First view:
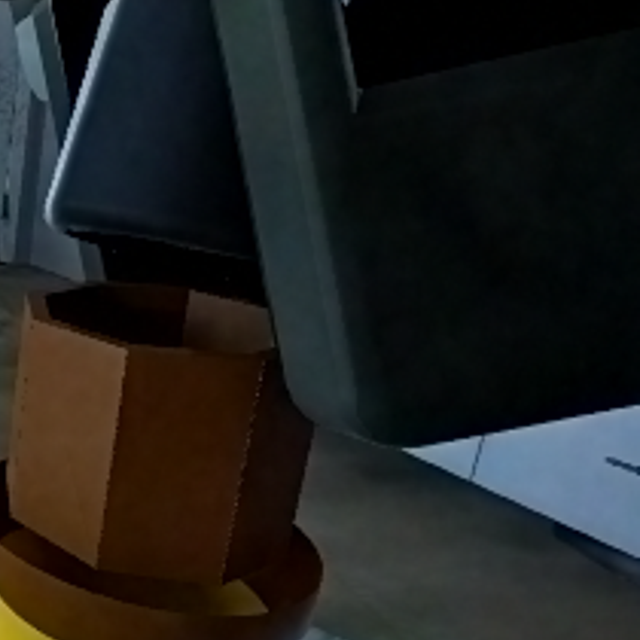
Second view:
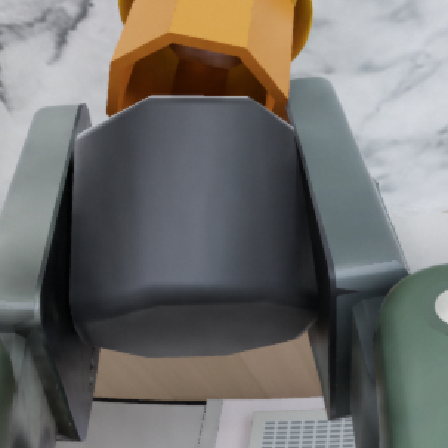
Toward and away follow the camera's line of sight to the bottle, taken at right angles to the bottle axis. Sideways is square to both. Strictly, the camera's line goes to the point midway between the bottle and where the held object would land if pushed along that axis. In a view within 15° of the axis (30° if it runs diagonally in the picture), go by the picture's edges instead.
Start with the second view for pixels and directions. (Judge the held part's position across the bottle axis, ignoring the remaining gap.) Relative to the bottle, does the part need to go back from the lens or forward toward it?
Forward toward the lens, 2.9 mm.
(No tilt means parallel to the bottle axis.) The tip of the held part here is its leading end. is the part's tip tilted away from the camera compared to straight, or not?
no
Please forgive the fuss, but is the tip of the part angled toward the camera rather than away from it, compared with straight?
Yes
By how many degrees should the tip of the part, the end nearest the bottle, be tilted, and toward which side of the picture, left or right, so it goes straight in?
14° to the right
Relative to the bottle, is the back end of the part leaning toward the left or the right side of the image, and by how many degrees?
Toward the right side, 14 degrees
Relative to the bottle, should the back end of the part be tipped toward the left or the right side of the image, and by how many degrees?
Toward the left side, 14 degrees
